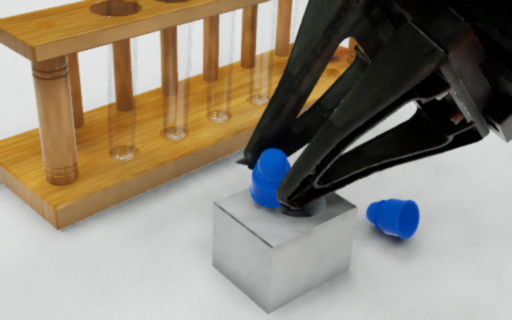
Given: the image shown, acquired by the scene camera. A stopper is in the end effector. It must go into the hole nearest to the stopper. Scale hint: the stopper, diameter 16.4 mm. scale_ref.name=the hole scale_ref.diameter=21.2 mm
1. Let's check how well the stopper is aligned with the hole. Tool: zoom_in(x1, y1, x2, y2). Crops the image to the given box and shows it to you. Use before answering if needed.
zoom_in(190, 80, 370, 260)
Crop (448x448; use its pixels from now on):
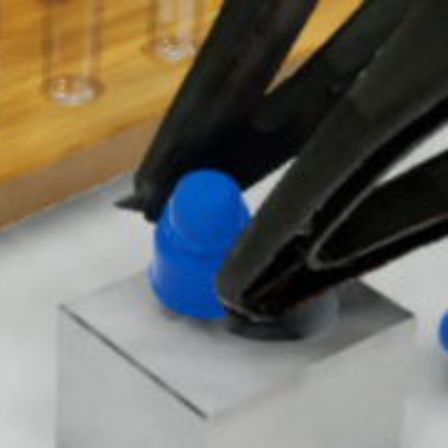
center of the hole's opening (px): (268, 301)
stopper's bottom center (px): (203, 276)
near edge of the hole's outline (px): (266, 341)
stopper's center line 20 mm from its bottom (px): (207, 188)
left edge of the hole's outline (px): (199, 296)
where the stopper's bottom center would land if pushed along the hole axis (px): (202, 298)
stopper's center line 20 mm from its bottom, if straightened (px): (211, 161)

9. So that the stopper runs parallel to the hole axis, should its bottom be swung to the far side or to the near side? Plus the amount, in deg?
near side, 18 degrees

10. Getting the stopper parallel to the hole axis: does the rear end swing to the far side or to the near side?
far side
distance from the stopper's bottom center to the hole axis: 0.0102 m
